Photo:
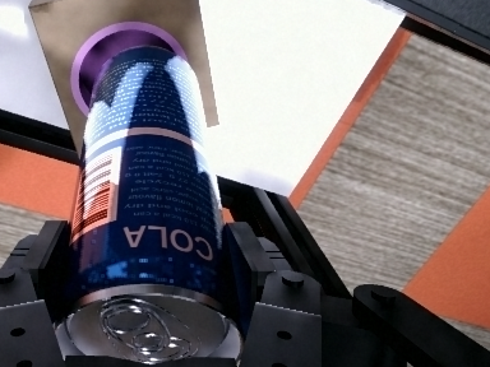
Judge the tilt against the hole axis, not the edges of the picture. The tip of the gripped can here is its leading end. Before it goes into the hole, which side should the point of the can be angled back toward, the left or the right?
It should be angled back toward the left.
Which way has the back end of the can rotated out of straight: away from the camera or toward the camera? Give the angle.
Away from the camera, 7.6°
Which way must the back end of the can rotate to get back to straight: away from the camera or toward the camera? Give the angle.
Toward the camera, 7.6°
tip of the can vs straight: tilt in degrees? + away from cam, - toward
-7.6°
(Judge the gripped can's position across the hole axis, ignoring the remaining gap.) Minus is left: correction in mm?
-6.7 mm
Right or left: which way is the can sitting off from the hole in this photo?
right
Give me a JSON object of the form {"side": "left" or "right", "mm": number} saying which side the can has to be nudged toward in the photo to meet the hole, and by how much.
{"side": "left", "mm": 6.7}
